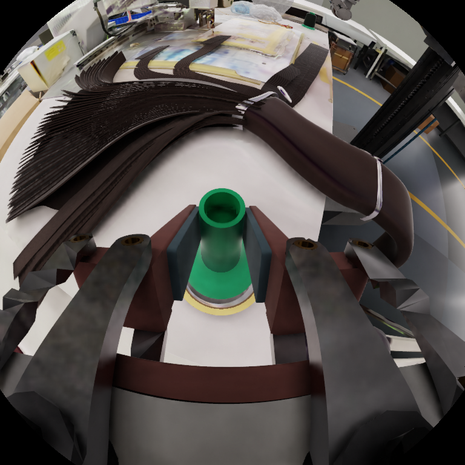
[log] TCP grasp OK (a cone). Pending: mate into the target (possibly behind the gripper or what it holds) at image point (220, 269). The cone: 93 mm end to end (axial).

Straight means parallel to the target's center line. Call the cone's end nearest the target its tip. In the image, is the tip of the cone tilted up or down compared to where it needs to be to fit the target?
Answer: down
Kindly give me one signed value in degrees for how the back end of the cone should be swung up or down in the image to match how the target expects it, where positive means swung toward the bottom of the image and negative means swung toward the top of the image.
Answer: +10°
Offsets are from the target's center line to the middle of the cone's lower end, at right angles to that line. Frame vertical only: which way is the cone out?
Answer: Toward the top
